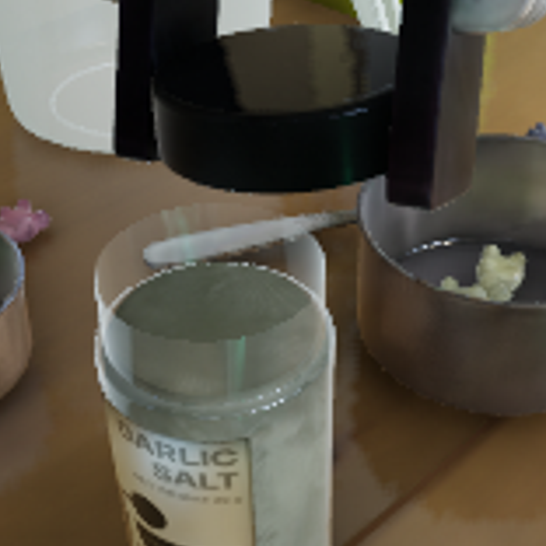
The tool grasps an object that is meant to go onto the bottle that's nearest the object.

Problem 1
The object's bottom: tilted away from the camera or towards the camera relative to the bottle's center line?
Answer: towards
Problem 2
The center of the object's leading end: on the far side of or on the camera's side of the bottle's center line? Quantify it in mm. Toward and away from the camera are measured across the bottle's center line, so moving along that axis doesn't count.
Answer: 4.3 mm to the far side
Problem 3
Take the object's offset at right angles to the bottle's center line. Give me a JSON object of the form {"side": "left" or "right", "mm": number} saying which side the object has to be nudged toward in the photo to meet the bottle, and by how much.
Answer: {"side": "left", "mm": 15.2}
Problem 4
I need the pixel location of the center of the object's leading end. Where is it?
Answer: (294, 134)
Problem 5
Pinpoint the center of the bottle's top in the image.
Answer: (213, 323)
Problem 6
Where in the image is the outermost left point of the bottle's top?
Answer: (109, 327)
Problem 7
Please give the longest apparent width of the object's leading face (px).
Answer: 273
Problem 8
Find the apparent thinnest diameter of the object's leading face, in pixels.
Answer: 108
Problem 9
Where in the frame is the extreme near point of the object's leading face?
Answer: (302, 194)
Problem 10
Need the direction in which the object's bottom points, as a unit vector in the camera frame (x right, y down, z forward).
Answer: [0.08, 0.92, 0.39]
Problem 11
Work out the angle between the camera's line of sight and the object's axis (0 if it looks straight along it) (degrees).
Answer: 67
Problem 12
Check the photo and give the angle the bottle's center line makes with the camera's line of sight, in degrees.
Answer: 51
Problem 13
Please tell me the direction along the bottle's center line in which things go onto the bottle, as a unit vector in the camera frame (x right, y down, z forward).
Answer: [0.01, 0.87, 0.49]
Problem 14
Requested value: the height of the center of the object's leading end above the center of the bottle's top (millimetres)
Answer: 36.0
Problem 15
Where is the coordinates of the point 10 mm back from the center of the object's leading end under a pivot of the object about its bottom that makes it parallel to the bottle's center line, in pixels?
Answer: (293, 80)
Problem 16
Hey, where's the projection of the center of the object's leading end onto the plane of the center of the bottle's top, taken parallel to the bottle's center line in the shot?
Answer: (297, 305)
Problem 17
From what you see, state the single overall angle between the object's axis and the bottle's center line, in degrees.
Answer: 7
